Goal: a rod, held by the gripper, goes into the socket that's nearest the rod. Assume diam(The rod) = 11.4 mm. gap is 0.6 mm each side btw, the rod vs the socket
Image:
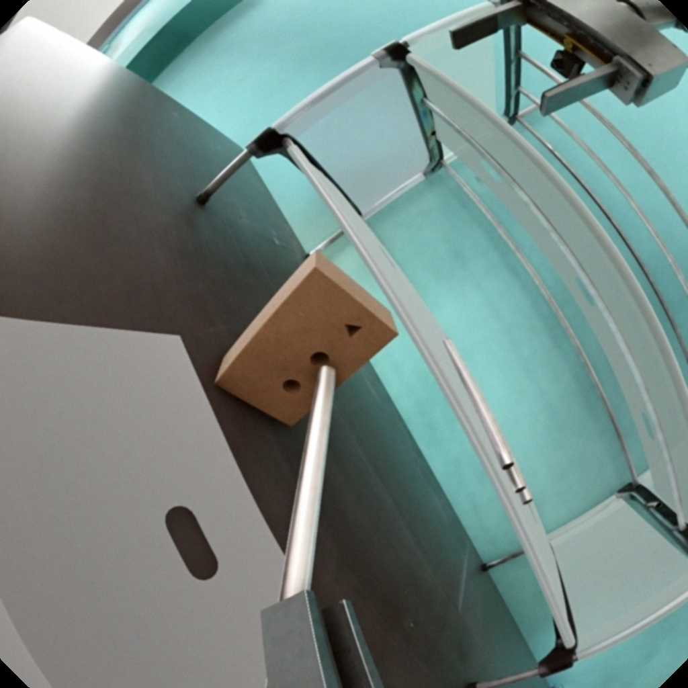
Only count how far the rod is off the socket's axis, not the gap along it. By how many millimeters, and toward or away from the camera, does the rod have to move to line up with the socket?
7.7 mm toward the camera.
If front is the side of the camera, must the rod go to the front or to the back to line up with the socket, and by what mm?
To the front, 7.7 mm.
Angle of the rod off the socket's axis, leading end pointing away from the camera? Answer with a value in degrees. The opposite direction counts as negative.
-0.5
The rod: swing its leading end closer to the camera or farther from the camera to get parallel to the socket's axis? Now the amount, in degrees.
farther, 0.5°
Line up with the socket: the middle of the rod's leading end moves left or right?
left
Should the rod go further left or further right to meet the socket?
left
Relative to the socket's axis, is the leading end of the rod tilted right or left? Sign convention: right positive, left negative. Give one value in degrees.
7.2
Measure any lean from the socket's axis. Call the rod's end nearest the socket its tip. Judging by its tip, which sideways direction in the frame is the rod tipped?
Right
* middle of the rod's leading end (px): (327, 372)
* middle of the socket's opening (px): (319, 359)
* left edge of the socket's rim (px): (309, 360)
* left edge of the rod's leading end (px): (318, 372)
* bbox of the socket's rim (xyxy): [309, 351, 329, 367]
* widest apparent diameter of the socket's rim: 20 px
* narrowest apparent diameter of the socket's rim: 16 px
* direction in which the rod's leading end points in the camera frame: [0.06, -0.58, 0.81]
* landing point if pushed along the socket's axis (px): (327, 369)
